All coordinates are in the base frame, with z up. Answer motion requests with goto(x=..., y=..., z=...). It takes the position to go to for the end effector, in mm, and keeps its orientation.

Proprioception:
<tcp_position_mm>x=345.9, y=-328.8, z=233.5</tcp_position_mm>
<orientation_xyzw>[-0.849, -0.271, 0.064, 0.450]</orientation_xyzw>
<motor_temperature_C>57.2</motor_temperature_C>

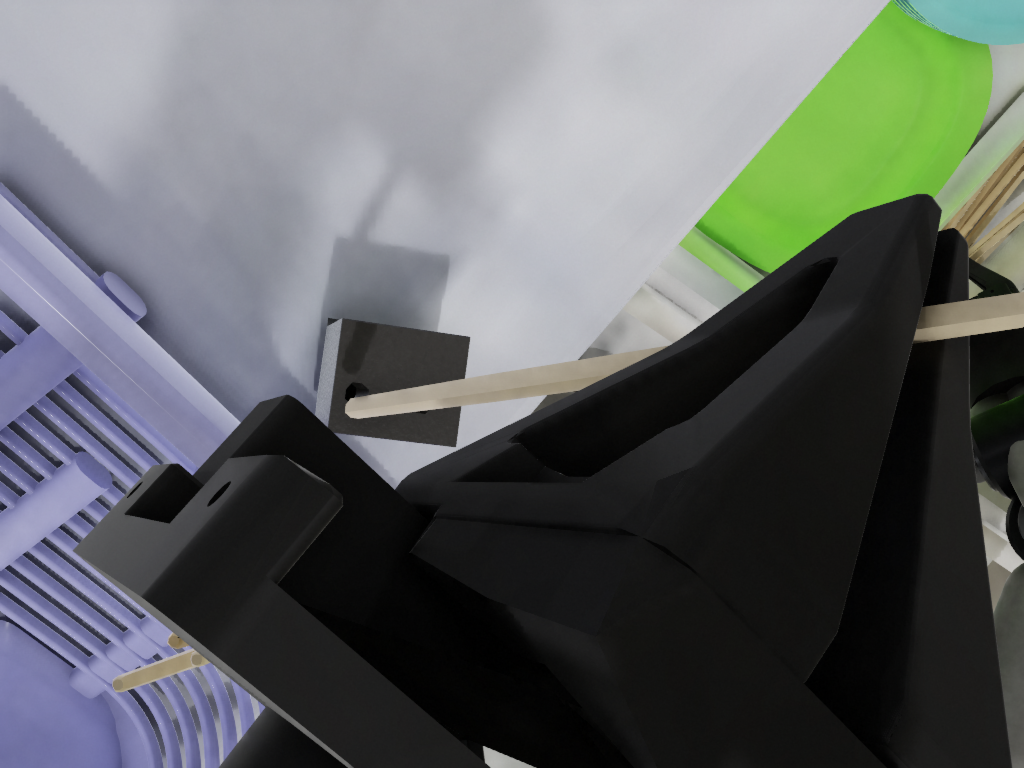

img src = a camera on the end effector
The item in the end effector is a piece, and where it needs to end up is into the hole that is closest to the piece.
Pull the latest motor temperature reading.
57.2 C
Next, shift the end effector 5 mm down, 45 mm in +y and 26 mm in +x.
goto(x=371.9, y=-283.8, z=228.5)
